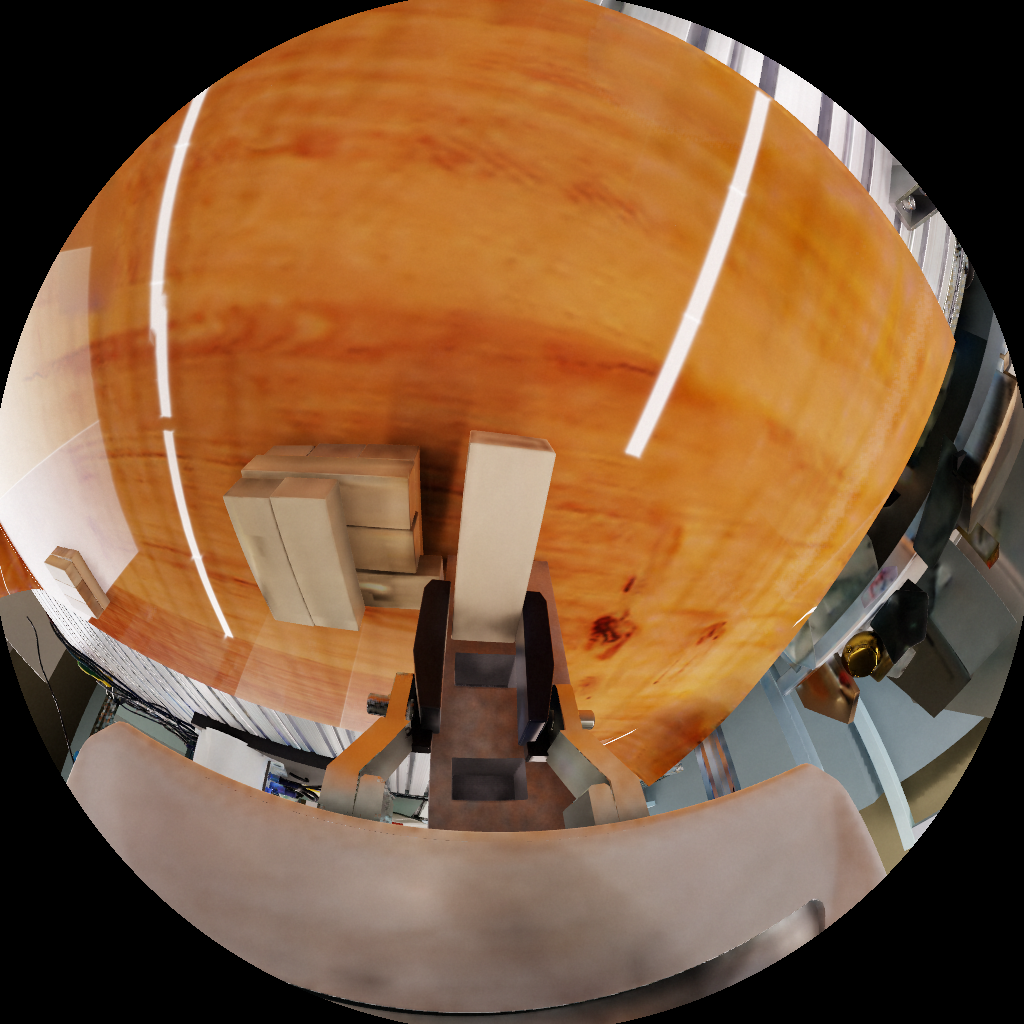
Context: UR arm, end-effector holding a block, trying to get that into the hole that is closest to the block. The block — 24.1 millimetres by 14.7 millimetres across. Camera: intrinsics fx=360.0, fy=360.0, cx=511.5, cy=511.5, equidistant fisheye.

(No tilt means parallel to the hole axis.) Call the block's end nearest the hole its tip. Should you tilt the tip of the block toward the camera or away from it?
away
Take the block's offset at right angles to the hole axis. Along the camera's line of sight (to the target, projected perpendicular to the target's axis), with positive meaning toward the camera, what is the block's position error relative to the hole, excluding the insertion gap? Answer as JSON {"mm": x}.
{"mm": -10.7}
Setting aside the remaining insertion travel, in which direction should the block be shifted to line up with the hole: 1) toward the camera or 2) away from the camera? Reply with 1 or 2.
1
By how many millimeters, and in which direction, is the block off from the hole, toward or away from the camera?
10.7 mm away from the camera
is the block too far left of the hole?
yes
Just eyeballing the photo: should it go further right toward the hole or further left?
It should go further right.
